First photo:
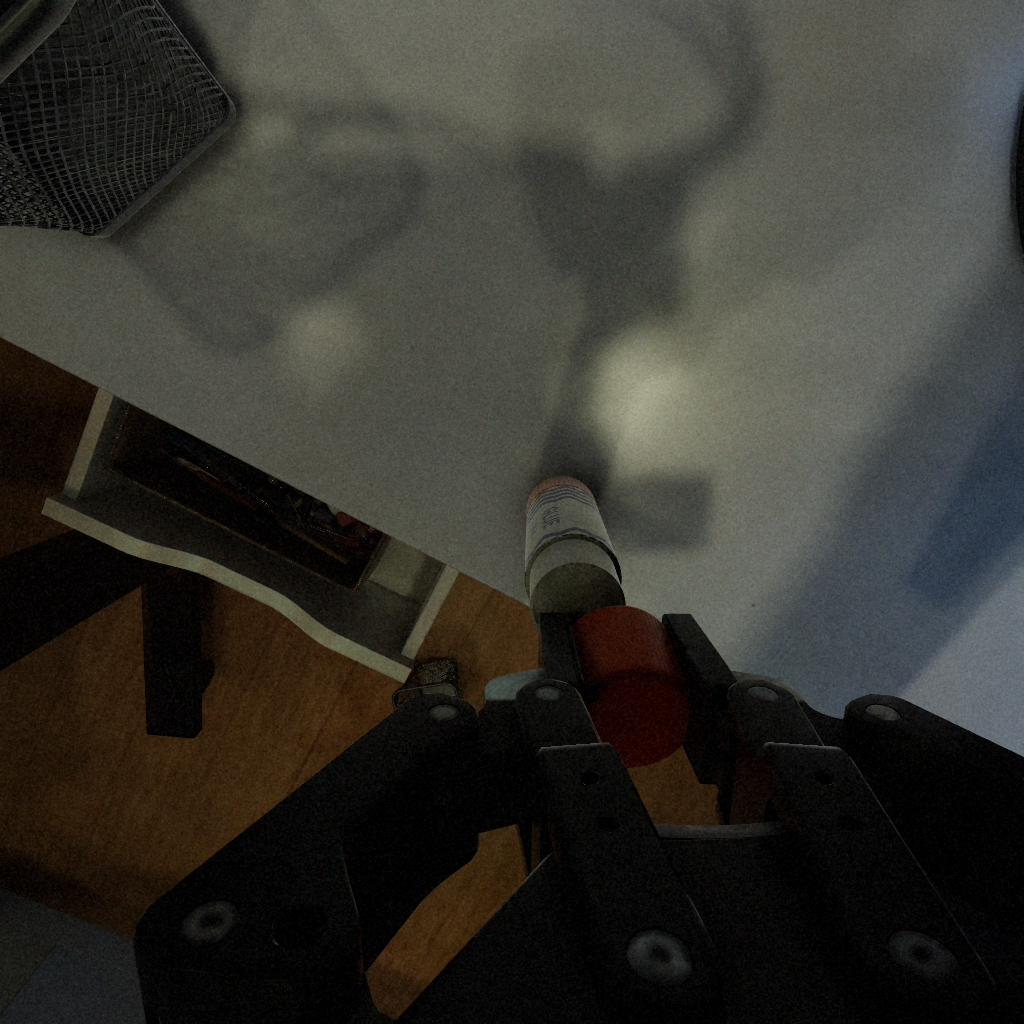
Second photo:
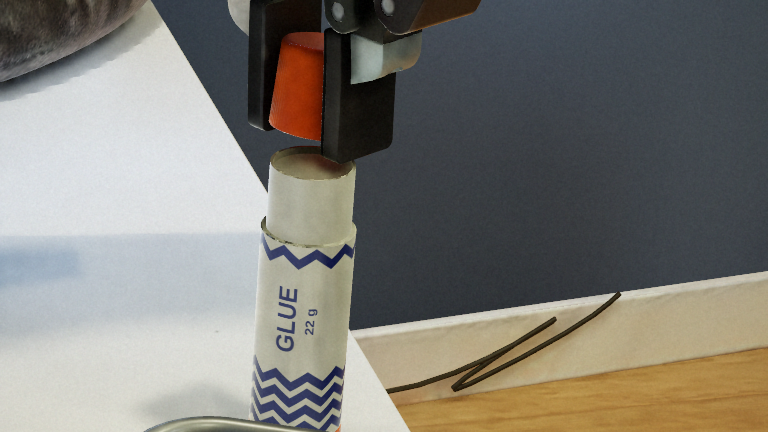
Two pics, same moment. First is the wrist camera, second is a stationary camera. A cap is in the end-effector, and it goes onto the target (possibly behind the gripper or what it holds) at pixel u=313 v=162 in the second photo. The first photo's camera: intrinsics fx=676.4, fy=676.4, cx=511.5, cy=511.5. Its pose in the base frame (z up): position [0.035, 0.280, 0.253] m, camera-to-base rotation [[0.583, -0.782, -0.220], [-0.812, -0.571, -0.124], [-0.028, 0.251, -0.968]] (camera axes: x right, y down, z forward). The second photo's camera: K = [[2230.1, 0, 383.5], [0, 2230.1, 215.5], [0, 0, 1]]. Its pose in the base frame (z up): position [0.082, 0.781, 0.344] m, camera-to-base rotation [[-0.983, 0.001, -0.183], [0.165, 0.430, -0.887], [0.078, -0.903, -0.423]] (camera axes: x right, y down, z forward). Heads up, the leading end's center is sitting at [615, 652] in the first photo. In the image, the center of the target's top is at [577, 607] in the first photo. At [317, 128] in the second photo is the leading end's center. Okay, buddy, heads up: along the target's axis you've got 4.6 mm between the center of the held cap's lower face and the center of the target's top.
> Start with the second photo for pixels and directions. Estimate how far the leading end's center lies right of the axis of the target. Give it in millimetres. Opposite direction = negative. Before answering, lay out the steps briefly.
Leading end at [317, 128], target at [313, 162]
Gap along the axis ≈ 4.6 mm
Pushed straight on, it lands at [316, 143]
Its miss has a component of 1.5 px right
Scale that way ≈ 3.64 px/mm
Offset = 1.5 / 3.64 = 0.4 mm
Answer: 0.4
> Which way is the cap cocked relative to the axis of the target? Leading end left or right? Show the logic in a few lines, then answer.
Leading end at [317, 128]
10 mm back along its center line: [322, 93]
If it were straight, that would be at [319, 95]
The difference has a component of 3.0 px right
At about 3.63 px/mm, that's 3.0 / 3.63 = 0.8 mm
Its tail end leans asin(0.8 / 10) = 5° that way, so its leading end points left
Answer: left
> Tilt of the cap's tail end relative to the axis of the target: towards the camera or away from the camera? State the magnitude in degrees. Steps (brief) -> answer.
Leading end at [317, 128]
10 mm back along its center line: [322, 93]
If it were straight, that would be at [319, 95]
The difference has a component of 2.1 px away from the camera
At about 1.37 px/mm, that's 2.1 / 1.37 = 1.5 mm
Its tail end leans asin(1.5 / 10) = 9° that way, so its leading end points towards the camera
Answer: away, 9 deg
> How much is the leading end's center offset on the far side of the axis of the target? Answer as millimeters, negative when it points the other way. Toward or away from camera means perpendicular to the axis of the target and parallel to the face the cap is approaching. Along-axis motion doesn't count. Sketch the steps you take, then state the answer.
The second photo: leading end at [317, 128], target at [313, 162]
The first photo: leading end at [615, 652], target at [577, 607]
Let g be the gap along the axis, d the offset away from the second photo's camera, and s the offset to the right in the second photo
s ≈ 0.4 mm
In the second photo it looks 9.5 mm out along the axis: 0.91 g + 0.4 d = 9.5
In the first photo it looks 12.0 mm out along the axis: 0.39 g + 0.76 d + 0.52 s = 12.0
Solving: g = 4.7 mm, d = 13.1 mm
Answer: 13.1
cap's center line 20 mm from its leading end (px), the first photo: [630, 708]
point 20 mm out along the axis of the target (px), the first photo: [583, 643]
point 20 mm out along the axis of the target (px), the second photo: [318, 95]
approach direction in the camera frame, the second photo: [-0.08, 0.90, 0.42]
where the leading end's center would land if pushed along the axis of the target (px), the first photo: [612, 644]
